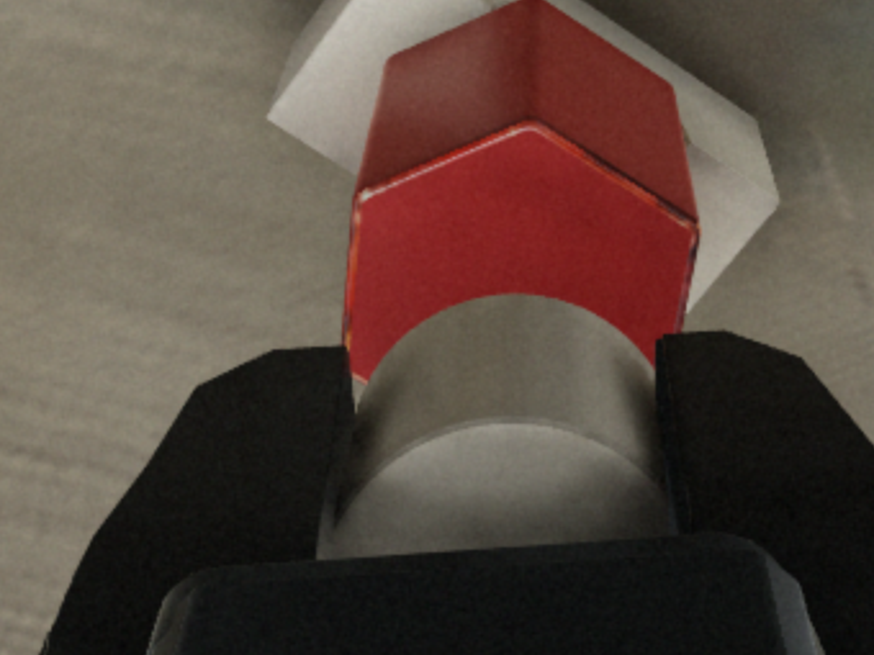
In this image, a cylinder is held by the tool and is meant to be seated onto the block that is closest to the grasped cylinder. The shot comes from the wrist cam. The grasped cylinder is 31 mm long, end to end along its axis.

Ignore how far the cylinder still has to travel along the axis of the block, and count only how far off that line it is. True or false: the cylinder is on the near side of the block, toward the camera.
True
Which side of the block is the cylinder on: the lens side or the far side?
the lens side
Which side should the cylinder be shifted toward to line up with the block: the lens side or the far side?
the far side
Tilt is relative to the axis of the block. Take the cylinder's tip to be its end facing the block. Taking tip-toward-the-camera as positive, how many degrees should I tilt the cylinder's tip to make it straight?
12 degrees
